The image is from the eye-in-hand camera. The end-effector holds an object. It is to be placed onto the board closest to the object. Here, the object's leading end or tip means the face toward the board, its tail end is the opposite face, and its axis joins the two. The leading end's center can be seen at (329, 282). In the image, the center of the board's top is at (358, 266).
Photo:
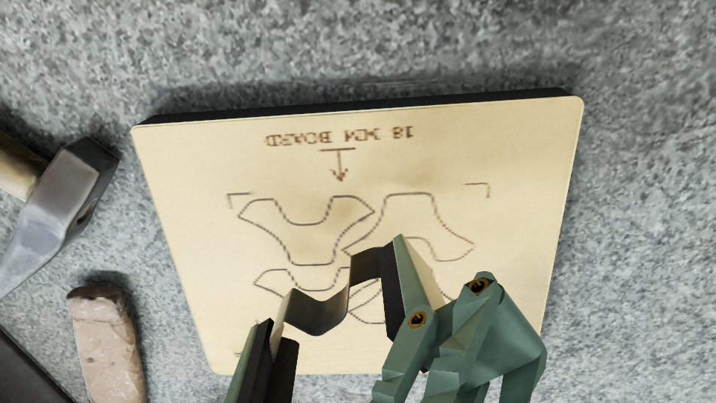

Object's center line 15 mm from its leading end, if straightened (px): (326, 304)
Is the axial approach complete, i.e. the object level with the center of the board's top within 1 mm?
No
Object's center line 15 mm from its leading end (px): (326, 302)
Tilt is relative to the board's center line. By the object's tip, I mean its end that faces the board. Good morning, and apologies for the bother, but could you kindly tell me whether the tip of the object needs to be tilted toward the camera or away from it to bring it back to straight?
Toward
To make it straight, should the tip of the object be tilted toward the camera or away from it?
The tip should be tilted 3° toward the camera.
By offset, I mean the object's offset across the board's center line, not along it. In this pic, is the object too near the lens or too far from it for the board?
Too near
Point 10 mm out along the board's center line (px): (358, 277)
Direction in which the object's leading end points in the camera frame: [0.05, -0.43, 0.90]
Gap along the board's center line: 28.2 mm
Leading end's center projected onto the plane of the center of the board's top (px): (334, 248)
